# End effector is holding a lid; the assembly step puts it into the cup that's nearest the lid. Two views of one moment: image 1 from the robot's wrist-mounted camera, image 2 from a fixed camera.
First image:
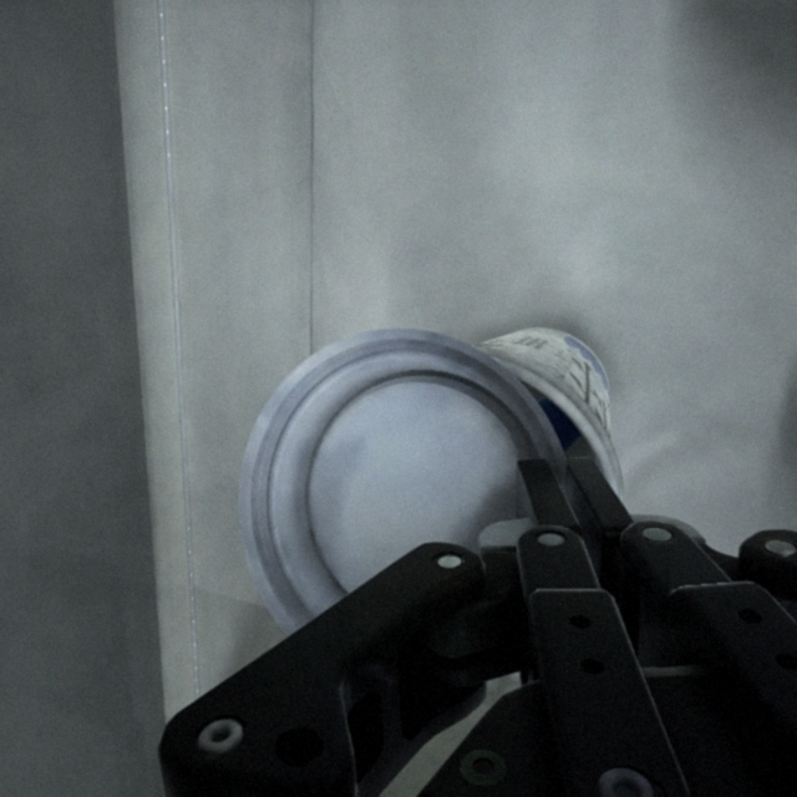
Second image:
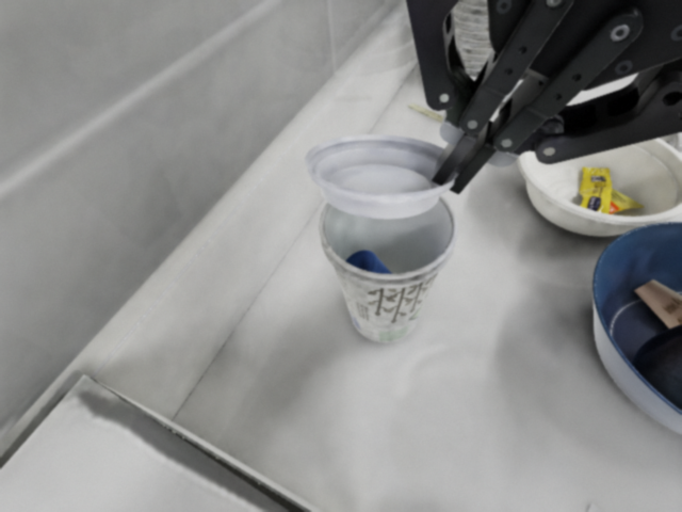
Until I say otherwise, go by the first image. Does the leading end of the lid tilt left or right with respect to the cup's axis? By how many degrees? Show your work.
Leading end at [418, 501]
20 mm back along its center line: [390, 509]
If it were straight, that would be at [391, 532]
The difference has a component of 2.4 px left
At about 3.72 px/mm, that's 2.4 / 3.72 = 0.6 mm
Its back end leans asin(0.6 / 20) = 2° that way, so its leading end points right
Answer: 2° right
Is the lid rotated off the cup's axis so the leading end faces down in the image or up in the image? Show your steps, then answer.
Leading end at [418, 501]
20 mm back along its center line: [390, 509]
If it were straight, that would be at [391, 532]
The difference has a component of 21.5 px up in the image
At about 3.59 px/mm, that's 21.5 / 3.59 = 6.0 mm
Its back end leans asin(6.0 / 20) = 17° that way, so its leading end points down in the image
Answer: Down
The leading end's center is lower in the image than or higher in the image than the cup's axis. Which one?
Higher
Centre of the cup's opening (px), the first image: [464, 499]
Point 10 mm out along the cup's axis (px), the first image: [454, 512]
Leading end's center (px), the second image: [379, 190]
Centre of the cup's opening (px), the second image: [387, 220]
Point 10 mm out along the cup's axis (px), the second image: [387, 209]
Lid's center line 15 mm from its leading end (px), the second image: [381, 167]
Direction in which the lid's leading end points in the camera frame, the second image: [-0.02, 0.81, 0.58]
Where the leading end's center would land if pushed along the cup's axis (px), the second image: [379, 211]
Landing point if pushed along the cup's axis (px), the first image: [440, 476]
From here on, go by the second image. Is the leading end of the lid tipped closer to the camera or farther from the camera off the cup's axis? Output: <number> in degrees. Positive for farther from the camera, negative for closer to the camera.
-17
